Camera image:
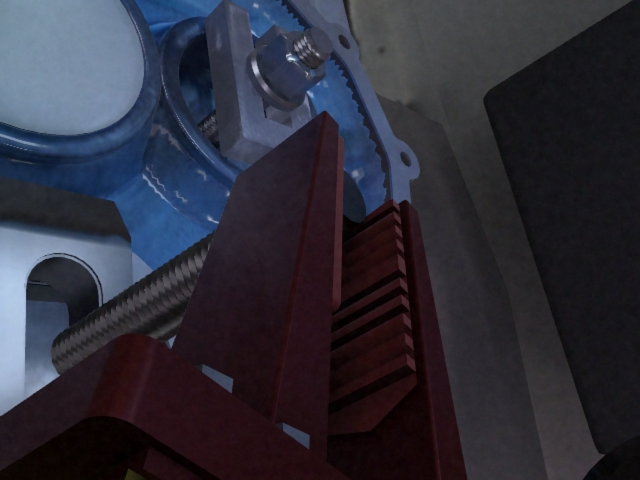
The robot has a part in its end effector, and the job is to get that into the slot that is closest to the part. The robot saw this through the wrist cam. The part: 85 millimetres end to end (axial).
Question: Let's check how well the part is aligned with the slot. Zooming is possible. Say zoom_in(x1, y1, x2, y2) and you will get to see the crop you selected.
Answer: zoom_in(0, 130, 350, 480)
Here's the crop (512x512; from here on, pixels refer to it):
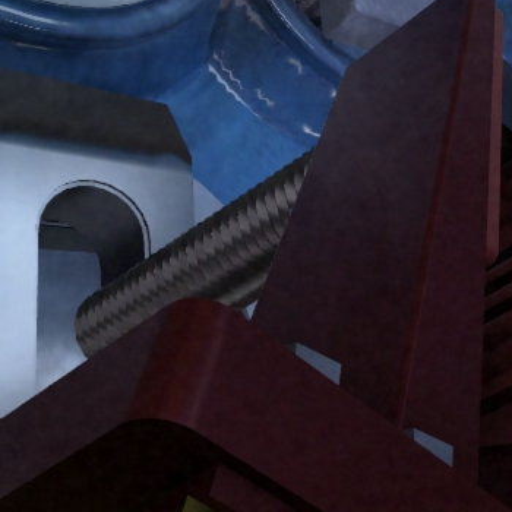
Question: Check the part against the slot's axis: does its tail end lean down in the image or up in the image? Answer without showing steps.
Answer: Up
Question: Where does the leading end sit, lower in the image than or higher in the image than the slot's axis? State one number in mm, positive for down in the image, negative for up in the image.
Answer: 1.9
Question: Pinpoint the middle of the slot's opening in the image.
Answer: [95, 319]
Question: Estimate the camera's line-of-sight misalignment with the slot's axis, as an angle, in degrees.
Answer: 29°
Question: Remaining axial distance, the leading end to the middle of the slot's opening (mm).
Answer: 2.0 mm
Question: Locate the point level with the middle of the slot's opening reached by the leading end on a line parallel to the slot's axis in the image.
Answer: [109, 335]
